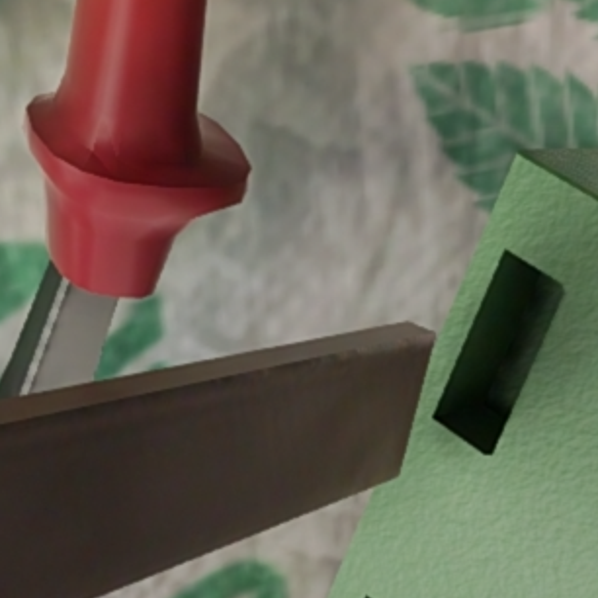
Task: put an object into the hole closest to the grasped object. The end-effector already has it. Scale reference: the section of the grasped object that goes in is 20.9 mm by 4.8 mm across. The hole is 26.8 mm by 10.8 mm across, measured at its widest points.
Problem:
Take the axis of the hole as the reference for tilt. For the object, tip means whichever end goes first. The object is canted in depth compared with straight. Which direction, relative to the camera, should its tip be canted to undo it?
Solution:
Toward the camera
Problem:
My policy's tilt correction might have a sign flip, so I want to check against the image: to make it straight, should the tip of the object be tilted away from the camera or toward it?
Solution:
The tip should be tilted toward the camera.
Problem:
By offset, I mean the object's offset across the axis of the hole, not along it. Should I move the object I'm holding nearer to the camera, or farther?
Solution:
I should move it nearer.
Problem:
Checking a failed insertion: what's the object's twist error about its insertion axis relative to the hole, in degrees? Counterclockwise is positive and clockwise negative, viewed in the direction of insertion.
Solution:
10°
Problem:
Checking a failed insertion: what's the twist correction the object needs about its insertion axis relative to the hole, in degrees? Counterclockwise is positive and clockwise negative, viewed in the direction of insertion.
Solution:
-10°
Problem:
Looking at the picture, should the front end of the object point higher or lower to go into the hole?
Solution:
lower
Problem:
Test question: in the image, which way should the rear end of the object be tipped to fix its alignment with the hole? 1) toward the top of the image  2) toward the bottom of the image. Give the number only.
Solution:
1
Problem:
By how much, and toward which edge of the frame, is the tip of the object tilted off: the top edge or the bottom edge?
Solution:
2° toward the top edge
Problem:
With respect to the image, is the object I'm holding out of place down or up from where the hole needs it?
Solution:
down
